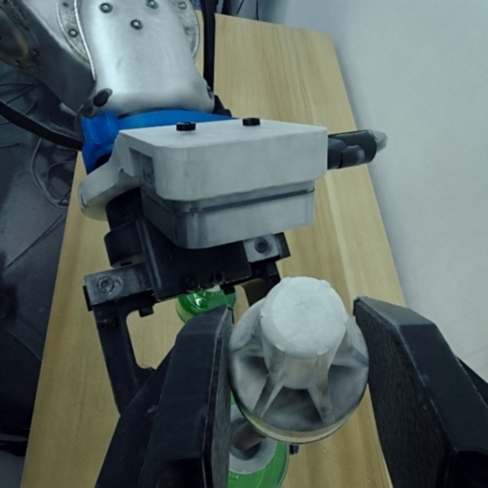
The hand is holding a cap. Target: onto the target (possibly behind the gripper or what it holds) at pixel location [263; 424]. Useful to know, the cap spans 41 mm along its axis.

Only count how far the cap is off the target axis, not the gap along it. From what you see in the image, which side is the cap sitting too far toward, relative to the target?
The left

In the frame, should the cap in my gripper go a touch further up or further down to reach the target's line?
down

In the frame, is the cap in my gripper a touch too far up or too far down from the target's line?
up

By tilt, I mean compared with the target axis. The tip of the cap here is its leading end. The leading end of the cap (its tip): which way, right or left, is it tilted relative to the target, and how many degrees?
Right, 16°

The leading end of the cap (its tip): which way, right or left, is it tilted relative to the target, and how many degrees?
Right, 16°

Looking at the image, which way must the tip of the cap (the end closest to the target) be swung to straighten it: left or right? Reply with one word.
left

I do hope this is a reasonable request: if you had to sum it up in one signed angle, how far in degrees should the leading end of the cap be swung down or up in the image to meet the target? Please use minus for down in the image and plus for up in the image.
-4°
